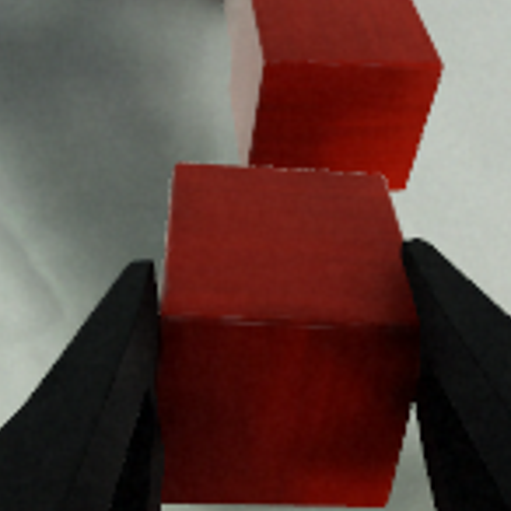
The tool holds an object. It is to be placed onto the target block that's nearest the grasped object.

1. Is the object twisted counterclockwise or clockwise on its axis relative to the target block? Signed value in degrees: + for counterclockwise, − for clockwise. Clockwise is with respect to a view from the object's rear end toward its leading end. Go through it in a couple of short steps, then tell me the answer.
Across its leading end, its midline runs from (165, 245) to (369, 255)
Matched to the target block, that would run from (165, 245) to (369, 255)
So it's rolled about 0°
=> 0
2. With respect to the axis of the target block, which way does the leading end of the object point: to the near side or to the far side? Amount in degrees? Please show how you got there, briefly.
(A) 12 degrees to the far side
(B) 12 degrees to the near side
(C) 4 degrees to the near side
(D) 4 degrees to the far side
If it were straight, the object would be seen about 52° from end-on
It's seen about 40° from end-on
Its rear end leans 52 - 40 = 12° to the near side, so its leading end points to the far side
=> A
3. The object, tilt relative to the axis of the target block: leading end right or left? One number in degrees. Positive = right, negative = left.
2
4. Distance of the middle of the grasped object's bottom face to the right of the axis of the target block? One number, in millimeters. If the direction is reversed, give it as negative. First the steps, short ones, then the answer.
Leading end at (269, 250), target block at (341, 133)
Gap along the axis ≈ 22.8 mm
Pushed straight on, it lands at (252, 146)
Its miss has a component of 90.1 px left
Scale that way ≈ 5.67 px/mm
Offset = 90.1 / 5.67 = 15.9 mm
=> -15.9
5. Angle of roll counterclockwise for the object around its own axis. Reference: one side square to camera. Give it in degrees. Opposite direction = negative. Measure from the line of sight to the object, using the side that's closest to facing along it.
-10
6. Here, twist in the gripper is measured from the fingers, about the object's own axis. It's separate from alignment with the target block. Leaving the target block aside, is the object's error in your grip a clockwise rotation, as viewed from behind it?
Yes
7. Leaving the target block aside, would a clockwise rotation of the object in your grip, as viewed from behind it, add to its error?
Yes
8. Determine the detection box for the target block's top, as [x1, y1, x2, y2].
[242, 61, 448, 196]
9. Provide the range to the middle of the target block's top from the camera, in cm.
15.2 cm
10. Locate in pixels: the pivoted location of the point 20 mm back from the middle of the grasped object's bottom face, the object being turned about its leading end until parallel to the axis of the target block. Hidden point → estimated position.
(288, 370)
